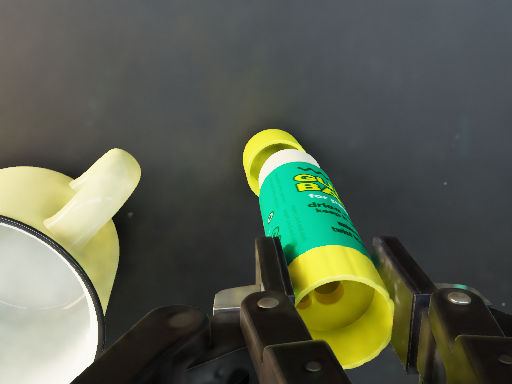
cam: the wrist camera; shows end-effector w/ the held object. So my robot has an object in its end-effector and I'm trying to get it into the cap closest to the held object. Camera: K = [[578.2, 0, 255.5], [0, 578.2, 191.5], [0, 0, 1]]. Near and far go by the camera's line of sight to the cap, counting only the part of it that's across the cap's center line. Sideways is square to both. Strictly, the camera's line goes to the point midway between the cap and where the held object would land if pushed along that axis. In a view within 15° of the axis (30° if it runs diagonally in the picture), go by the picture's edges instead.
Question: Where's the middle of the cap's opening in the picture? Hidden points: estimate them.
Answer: (279, 172)
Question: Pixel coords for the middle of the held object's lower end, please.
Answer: (288, 175)
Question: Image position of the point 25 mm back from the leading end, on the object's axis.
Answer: (296, 197)
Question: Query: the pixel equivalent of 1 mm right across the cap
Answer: 2.1
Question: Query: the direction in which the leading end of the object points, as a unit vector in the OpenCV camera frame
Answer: [-0.07, -0.38, 0.92]
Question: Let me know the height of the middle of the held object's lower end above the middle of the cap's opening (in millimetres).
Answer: 18.2
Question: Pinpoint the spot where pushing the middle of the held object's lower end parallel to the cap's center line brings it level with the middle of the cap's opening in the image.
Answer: (283, 165)
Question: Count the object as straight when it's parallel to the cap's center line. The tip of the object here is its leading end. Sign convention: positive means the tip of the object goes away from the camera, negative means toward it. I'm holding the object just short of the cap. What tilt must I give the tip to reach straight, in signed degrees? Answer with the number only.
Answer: 3.9
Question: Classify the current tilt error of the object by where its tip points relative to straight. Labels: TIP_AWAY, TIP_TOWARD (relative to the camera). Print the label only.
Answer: TIP_TOWARD
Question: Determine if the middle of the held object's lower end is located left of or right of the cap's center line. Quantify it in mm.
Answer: 3.1 mm right
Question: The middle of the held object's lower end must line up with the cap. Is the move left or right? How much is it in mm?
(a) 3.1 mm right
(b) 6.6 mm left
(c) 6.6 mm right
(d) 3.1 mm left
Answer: d
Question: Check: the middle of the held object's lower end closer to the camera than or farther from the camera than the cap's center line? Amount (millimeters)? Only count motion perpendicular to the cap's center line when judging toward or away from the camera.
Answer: 2.2 mm closer
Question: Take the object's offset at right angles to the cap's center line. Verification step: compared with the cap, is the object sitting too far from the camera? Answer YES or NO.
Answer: NO
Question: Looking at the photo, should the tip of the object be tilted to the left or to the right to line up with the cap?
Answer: To the left.
